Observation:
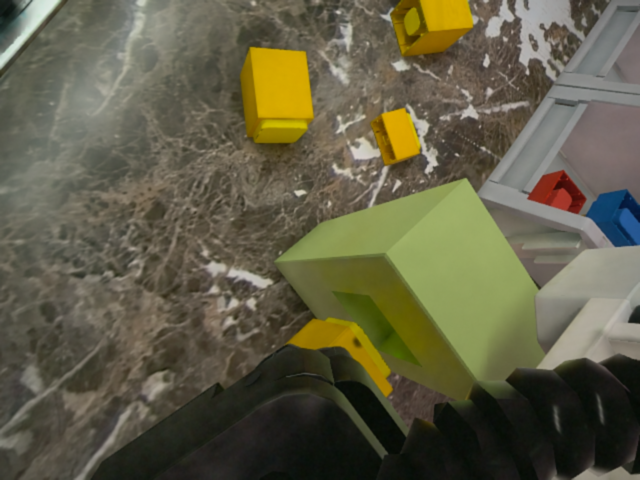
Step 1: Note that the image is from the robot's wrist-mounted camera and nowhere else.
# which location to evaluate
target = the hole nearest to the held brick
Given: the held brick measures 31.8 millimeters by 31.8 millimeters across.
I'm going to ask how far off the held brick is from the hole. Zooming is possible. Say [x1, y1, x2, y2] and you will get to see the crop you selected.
[320, 270, 490, 440]
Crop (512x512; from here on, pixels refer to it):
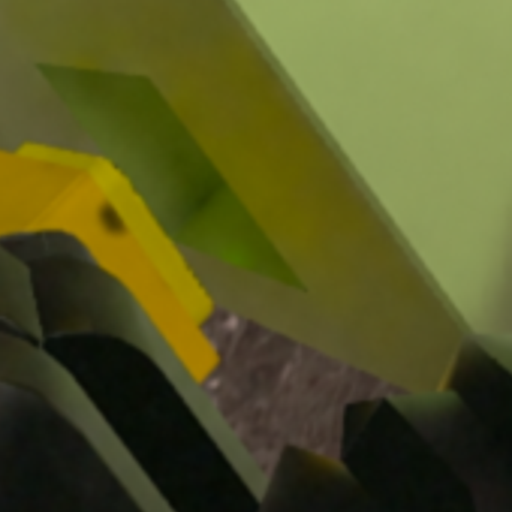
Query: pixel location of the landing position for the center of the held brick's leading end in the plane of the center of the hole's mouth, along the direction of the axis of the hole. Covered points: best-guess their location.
(163, 173)
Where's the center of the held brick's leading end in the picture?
(115, 222)
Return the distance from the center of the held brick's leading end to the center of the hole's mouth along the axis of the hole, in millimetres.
10
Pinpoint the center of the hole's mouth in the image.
(159, 168)
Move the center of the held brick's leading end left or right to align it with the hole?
left
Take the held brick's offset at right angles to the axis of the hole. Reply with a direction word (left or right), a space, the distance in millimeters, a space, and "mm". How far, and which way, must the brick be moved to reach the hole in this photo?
left 1 mm
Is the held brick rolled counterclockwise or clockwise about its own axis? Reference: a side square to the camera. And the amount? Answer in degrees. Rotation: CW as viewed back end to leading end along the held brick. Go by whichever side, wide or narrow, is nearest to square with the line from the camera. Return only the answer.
28° clockwise
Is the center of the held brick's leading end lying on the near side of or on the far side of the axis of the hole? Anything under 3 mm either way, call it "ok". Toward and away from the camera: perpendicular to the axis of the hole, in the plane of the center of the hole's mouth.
ok
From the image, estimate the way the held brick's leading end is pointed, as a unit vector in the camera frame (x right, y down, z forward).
[0.71, -0.58, 0.40]
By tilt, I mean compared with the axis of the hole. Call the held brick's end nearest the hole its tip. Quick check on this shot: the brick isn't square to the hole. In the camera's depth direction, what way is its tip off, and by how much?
Away from the camera, 4°
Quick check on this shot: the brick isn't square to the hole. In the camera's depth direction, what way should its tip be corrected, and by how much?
Toward the camera, 4°
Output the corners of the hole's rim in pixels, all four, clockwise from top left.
(33, 62), (148, 76), (309, 293), (169, 239)
